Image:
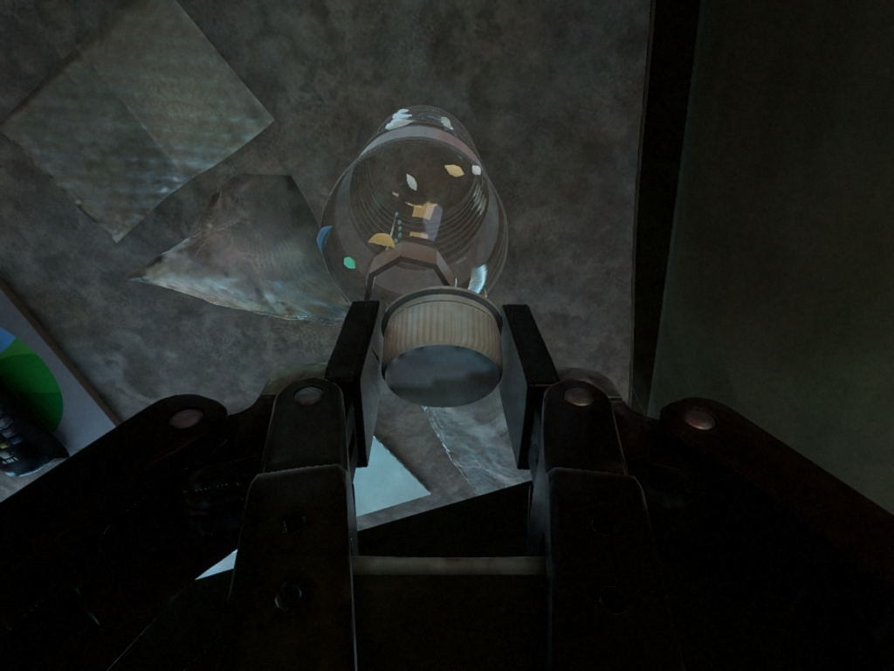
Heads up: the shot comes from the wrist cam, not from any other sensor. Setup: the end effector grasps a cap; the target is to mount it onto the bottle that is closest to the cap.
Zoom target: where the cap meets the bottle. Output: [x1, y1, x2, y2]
[310, 150, 590, 430]
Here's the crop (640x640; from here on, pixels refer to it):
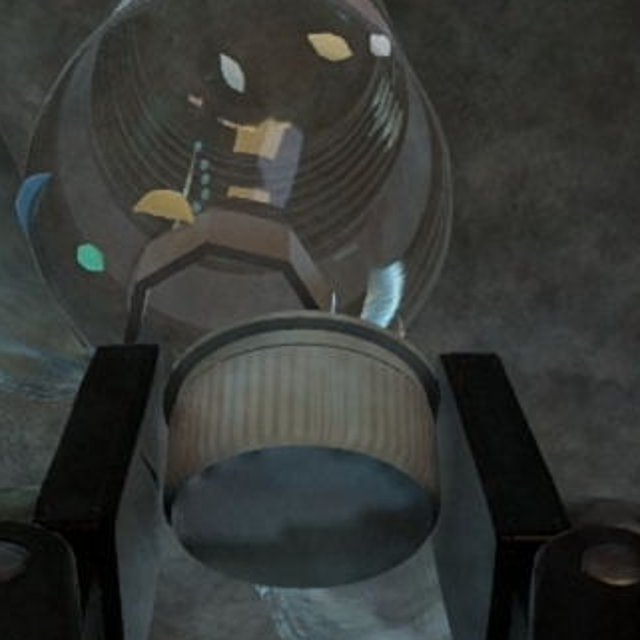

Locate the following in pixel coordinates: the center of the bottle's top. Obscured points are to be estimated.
(225, 342)

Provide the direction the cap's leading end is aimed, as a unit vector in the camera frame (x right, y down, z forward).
[0.00, -0.79, 0.62]

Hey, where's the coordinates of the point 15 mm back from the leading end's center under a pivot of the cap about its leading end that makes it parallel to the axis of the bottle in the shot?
(304, 477)

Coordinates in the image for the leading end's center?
(302, 404)

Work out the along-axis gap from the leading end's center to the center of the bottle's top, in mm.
7.9 mm

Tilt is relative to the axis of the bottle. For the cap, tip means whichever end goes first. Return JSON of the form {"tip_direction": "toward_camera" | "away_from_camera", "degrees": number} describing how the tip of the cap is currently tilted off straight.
{"tip_direction": "toward_camera", "degrees": 22.3}

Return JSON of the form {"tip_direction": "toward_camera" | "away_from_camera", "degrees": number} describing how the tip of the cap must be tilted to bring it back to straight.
{"tip_direction": "away_from_camera", "degrees": 22.3}

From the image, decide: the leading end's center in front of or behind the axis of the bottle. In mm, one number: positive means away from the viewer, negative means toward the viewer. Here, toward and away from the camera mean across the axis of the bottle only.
3.4

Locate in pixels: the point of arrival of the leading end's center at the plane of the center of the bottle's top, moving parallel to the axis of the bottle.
(301, 372)
